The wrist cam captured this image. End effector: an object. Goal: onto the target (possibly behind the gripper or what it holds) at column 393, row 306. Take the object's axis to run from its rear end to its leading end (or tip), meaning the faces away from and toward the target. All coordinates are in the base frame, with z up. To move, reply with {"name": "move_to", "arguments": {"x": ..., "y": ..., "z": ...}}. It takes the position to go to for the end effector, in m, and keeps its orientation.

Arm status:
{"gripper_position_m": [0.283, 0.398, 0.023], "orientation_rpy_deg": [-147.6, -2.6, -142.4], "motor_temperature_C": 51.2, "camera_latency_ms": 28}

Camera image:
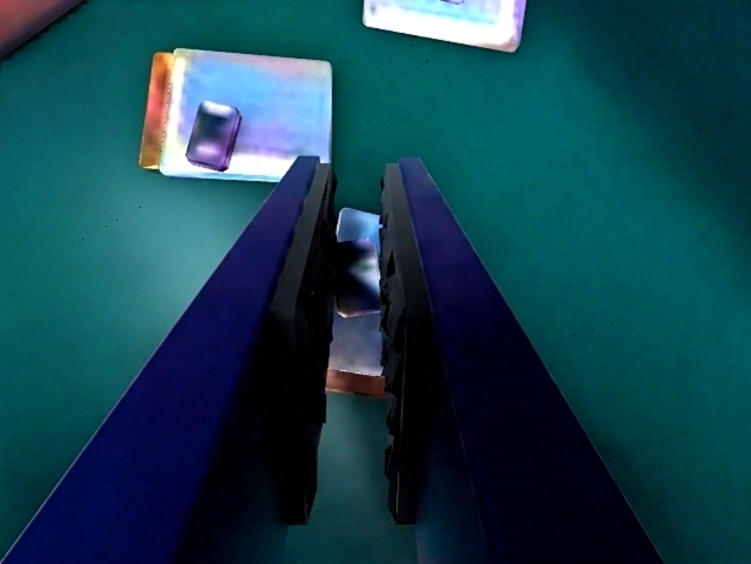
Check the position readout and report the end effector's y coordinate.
0.398 m
